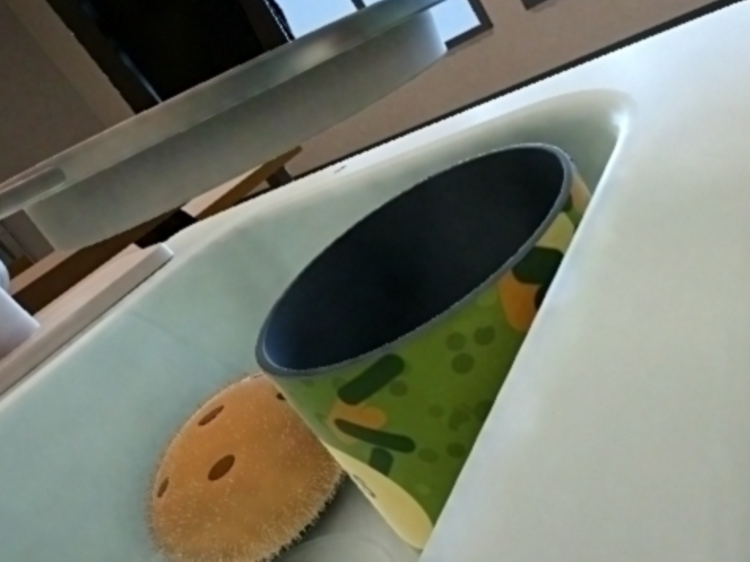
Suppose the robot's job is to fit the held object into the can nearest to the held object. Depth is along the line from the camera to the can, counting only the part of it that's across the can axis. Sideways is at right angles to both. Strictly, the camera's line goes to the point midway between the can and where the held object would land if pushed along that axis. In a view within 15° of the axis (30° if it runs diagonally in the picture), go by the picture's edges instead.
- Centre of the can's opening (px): (409, 241)
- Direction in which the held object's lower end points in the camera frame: [0.42, 0.86, 0.28]
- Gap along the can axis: 28.8 mm
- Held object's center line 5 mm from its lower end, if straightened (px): (246, 109)
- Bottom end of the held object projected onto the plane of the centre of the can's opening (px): (373, 288)

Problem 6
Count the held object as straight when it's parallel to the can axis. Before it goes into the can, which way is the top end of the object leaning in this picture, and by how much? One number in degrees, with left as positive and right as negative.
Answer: -5°

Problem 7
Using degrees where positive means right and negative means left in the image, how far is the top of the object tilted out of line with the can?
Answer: 5°

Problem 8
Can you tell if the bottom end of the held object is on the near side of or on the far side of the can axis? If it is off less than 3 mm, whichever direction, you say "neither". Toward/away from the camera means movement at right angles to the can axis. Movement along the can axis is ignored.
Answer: Near side
